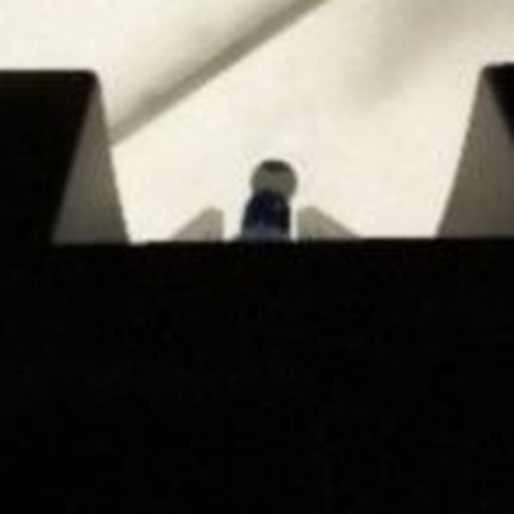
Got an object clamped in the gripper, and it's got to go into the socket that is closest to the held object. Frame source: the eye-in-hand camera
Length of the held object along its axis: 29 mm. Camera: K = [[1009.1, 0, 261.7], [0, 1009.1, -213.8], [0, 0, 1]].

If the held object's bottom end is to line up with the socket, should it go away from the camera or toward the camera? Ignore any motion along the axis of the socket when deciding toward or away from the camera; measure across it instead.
Away

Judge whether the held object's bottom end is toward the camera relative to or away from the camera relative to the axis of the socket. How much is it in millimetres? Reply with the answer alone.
Toward, 4.0 mm

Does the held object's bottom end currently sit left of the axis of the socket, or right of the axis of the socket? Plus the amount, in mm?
Left, 0.7 mm

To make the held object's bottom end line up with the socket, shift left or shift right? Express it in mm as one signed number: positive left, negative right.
-0.7
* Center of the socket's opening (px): x=273, y=182
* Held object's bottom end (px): x=267, y=212
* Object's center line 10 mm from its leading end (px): x=265, y=237
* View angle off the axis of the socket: 25°
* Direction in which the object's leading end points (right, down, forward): [0.04, 0.02, 1.00]
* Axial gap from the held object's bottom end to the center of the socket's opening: 19.7 mm
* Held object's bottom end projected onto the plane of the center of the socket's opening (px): x=271, y=161
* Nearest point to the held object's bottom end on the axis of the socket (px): x=269, y=236
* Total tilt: 5°
